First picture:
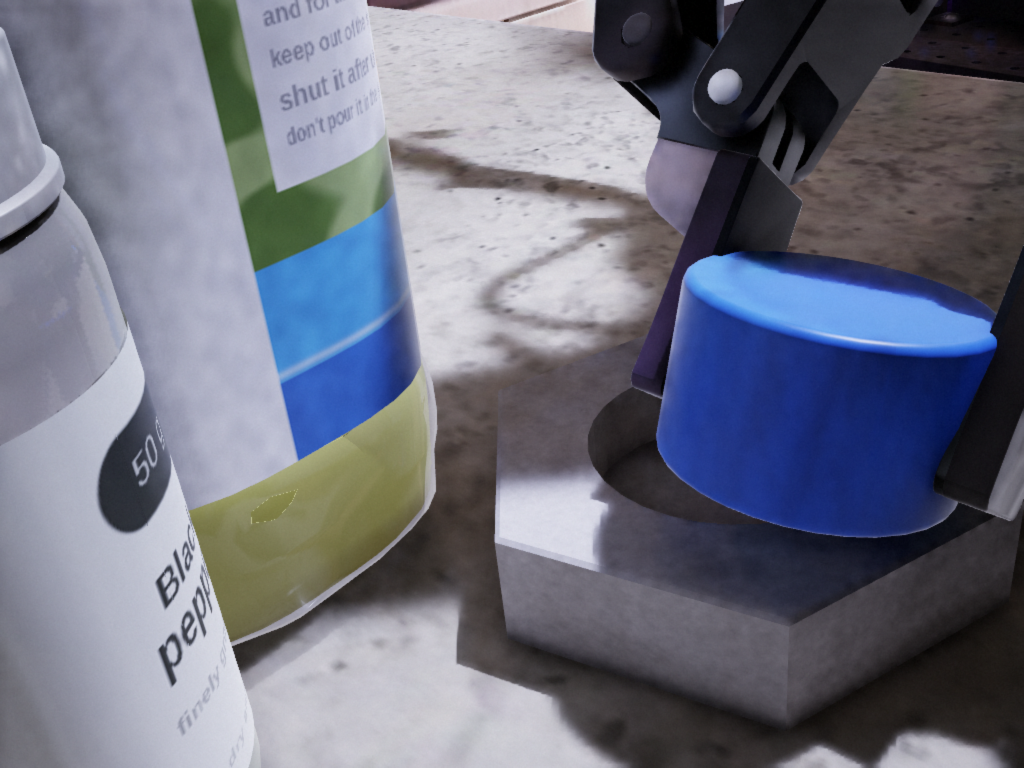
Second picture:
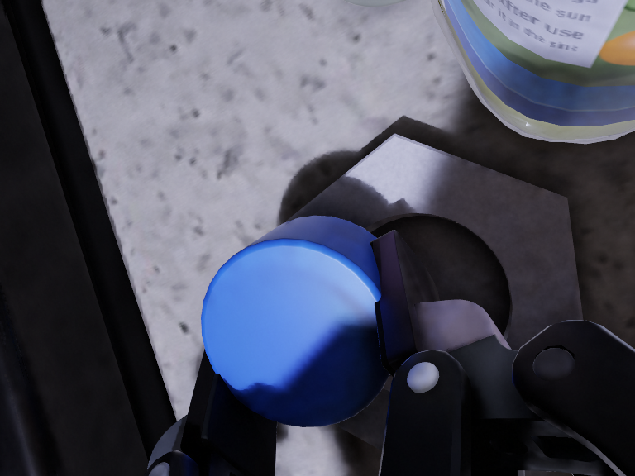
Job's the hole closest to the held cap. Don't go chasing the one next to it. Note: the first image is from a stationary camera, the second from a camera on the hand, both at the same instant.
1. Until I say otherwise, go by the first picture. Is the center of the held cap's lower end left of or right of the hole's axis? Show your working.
Leading end at (802, 467), hole at (730, 436)
Gap along the axis ≈ 7.5 mm
Pushed straight in, it lands at (800, 509)
Its miss has a component of 70.6 px right
Scale that way ≈ 6.67 px/mm
Offset = 70.6 / 6.67 = 10.6 mm
Final answer: Right
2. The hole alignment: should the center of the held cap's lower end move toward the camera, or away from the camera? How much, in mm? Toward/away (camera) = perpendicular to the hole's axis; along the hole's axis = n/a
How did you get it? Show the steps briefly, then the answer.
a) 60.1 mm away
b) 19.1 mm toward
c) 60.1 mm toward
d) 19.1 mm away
Leading end at (802, 467), hole at (730, 436)
Gap along the axis ≈ 7.5 mm
Pushed straight in, it lands at (800, 509)
Its miss has a component of 71.0 px toward the camera
Scale that way ≈ 3.72 px/mm
Offset = 71.0 / 3.72 = 19.1 mm
Final answer: d
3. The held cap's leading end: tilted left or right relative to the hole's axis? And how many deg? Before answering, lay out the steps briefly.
Leading end at (802, 467)
20 mm back along its center line: (830, 334)
If it were straight, that would be at (806, 343)
The difference has a component of 25.3 px right
At about 7.72 px/mm, that's 25.3 / 7.72 = 3.3 mm
Its tail end leans asin(3.3 / 20) = 9° that way, so its leading end points left
Final answer: Left, 9°
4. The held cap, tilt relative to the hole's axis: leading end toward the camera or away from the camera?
Toward
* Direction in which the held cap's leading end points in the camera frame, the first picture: [-0.10, 0.92, 0.37]
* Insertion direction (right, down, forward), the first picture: [0.10, 0.86, 0.50]
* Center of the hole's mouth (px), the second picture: (414, 304)
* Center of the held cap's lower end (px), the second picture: (323, 296)
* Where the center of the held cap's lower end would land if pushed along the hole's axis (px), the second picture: (331, 293)
